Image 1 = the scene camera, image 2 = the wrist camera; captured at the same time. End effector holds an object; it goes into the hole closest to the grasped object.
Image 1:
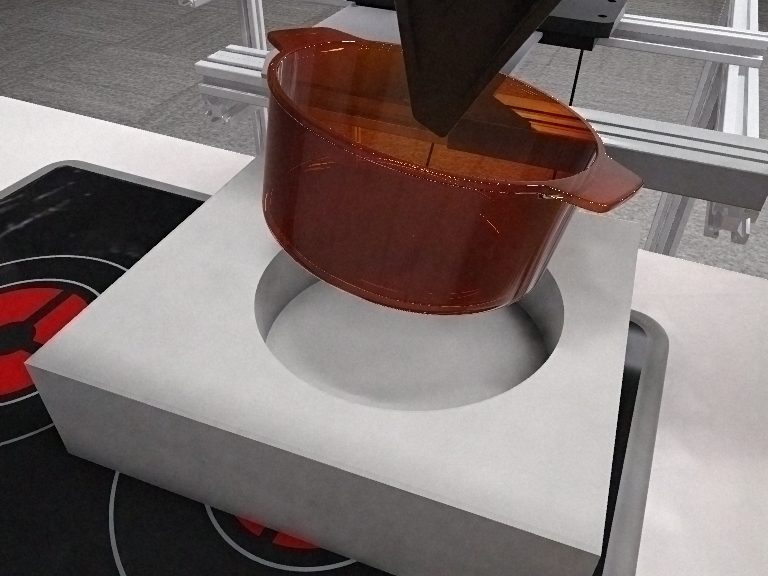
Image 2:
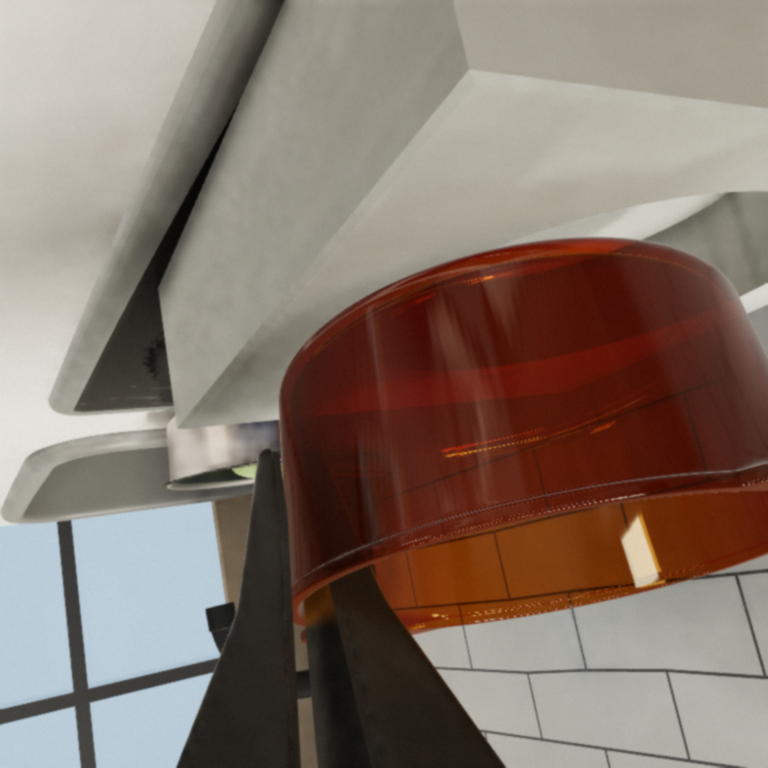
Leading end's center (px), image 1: (404, 229)
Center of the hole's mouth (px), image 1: (408, 291)
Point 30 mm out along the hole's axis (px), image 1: (412, 196)
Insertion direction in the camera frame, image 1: [-0.01, 0.77, 0.63]
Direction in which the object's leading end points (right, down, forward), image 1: [-0.22, 0.79, 0.58]
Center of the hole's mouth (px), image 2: (583, 302)
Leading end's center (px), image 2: (500, 363)
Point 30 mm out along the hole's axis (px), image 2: (624, 462)
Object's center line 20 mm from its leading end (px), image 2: (526, 467)
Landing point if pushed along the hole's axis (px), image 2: (490, 319)
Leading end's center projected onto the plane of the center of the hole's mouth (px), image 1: (403, 253)
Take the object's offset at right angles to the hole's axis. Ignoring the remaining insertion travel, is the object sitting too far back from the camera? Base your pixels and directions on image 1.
Yes.
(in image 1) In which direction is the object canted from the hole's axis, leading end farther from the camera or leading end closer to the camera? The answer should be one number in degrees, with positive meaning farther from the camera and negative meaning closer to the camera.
-4
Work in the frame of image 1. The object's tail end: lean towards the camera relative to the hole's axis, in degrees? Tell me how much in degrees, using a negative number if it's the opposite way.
-4
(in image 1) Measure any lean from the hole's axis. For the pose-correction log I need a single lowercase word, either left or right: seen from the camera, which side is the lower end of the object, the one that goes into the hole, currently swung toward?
left
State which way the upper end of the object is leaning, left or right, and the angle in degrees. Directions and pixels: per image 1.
Right, 12 degrees
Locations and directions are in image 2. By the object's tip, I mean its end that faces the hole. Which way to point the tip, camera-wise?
Toward the camera.
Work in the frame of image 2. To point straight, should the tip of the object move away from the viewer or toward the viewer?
toward
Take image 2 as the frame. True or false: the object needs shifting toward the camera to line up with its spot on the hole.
False
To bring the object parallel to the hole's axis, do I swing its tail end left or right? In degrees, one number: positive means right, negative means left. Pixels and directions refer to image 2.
-1
